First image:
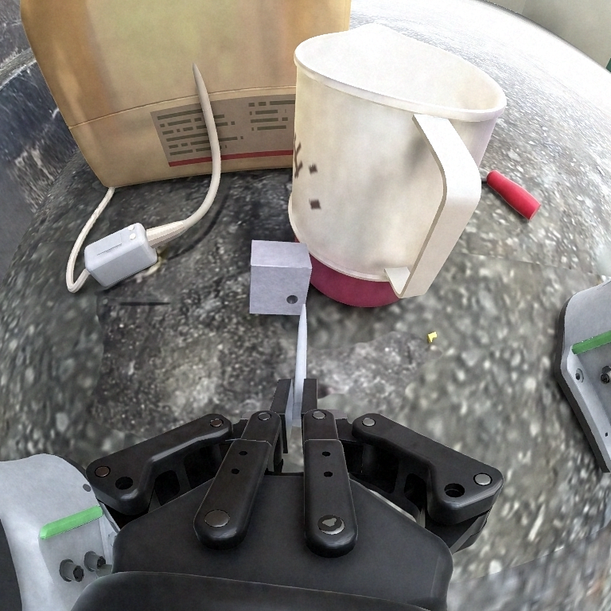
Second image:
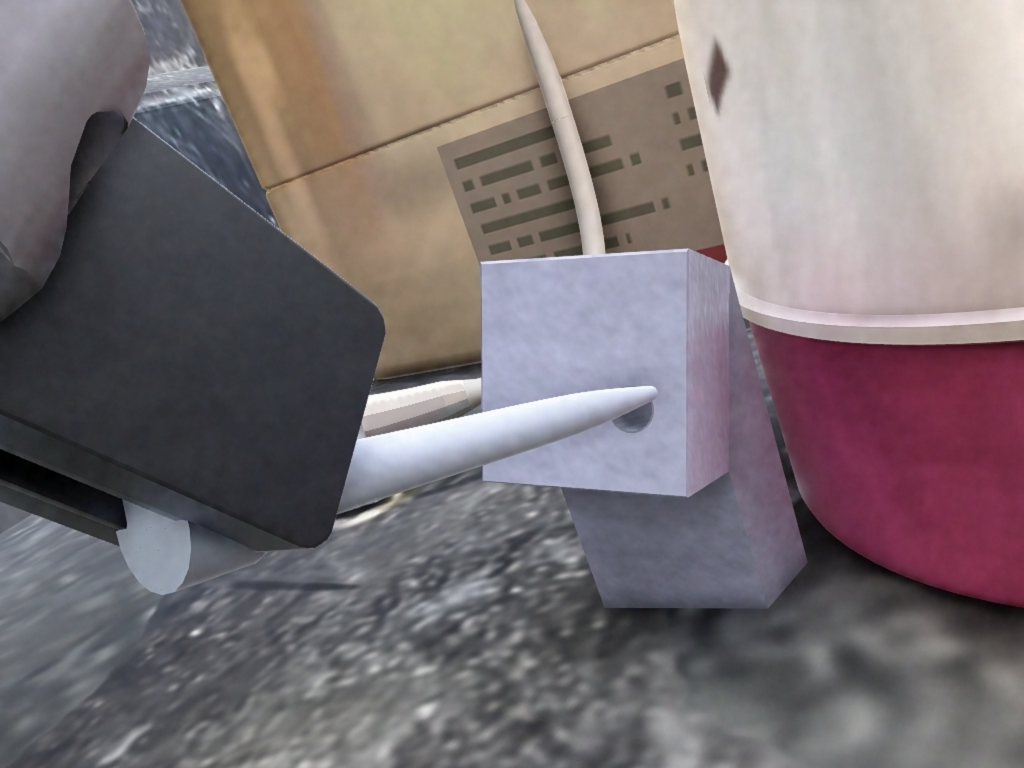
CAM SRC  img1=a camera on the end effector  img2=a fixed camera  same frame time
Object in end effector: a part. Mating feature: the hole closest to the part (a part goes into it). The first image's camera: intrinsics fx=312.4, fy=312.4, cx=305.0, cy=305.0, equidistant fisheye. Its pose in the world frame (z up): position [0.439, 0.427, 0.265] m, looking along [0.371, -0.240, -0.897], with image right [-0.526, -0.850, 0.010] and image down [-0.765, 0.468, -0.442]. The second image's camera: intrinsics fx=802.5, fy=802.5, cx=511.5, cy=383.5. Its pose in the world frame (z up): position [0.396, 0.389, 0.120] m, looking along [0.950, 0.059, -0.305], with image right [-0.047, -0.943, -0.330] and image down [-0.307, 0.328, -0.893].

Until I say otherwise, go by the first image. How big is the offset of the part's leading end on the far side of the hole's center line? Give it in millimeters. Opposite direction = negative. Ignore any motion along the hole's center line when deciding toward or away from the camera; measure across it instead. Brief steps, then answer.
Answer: The first image: leading end at x=303, y=305, hole at x=292, y=299
The second image: leading end at x=651, y=393, hole at x=630, y=409
Let g be the gap along the axis, d the offset away from the first image's camera, and s the offset to the right in the first image
s ≈ 7.5 mm
In the first image it looks 4.9 mm out along the axis: 0.64 g + 0.77 d - 0.02 s = 4.9
In the second image it looks -1.9 mm across the axis (down is positive): 1.0 d - 0.01 s = -1.9
Solving: g = 10.1 mm, d = -1.8 mm
So: -1.8

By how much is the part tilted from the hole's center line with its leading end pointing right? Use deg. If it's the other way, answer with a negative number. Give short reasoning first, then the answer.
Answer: Leading end at x=303, y=305
50 mm back along its center line: x=301, y=364
If it were straight, that would be at x=313, y=361
The difference has a component of 12.4 px left
At about 1.71 px/mm, that's 12.4 / 1.71 = 7.3 mm
Its rear end leans asin(7.3 / 50) = 8° that way, so its leading end points right
So: 8

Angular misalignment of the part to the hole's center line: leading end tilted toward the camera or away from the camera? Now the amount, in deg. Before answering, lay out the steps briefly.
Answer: Leading end at x=303, y=305
50 mm back along its center line: x=301, y=364
If it were straight, that would be at x=313, y=361
The difference has a component of 1.8 px away from the camera
At about 1.05 px/mm, that's 1.8 / 1.05 = 1.7 mm
Its rear end leans asin(1.7 / 50) = 2° that way, so its leading end points toward the camera
So: 2 deg toward
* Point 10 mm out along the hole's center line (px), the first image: x=293, y=308
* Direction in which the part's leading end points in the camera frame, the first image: [0.03, -0.69, 0.72]
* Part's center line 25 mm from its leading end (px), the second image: x=574, y=413
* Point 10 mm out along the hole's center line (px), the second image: x=611, y=413
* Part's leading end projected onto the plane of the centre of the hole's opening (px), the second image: x=668, y=390
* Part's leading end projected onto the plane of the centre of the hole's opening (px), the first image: x=302, y=296
